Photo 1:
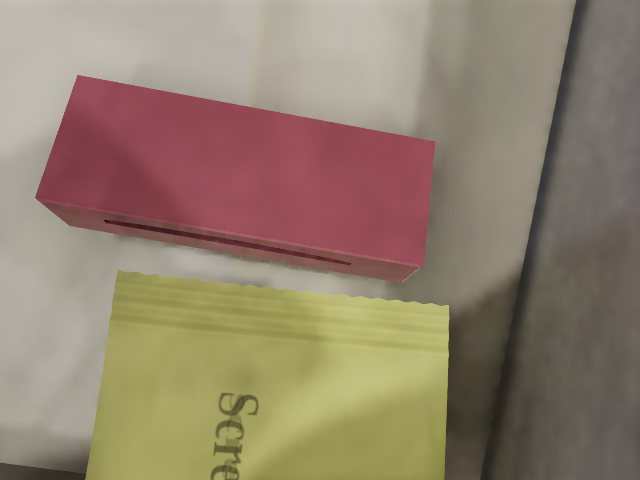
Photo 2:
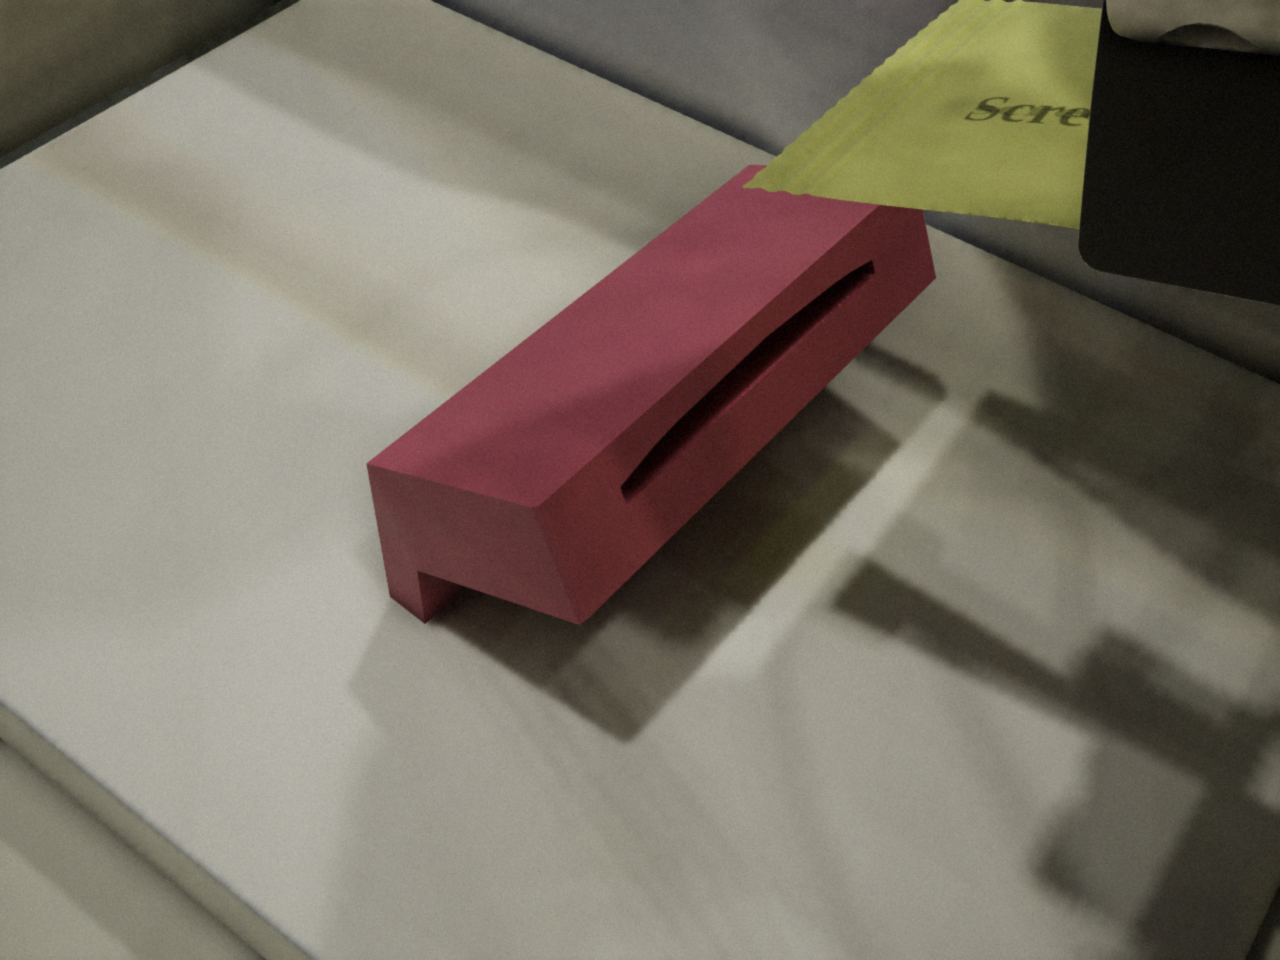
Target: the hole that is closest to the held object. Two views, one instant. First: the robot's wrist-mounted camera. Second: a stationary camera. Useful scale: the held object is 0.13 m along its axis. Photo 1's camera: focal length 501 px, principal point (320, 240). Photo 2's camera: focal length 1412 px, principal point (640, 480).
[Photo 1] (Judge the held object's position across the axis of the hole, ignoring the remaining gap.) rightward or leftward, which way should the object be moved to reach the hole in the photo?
leftward

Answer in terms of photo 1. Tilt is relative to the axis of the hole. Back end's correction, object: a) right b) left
b

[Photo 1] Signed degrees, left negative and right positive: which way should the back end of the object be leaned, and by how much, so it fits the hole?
-4.4°

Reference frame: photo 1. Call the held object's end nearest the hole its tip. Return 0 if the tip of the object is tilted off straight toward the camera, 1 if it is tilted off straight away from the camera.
0

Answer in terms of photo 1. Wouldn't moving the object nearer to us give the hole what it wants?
No

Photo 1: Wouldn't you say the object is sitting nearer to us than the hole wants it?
Yes

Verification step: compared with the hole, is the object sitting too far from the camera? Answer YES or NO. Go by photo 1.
NO
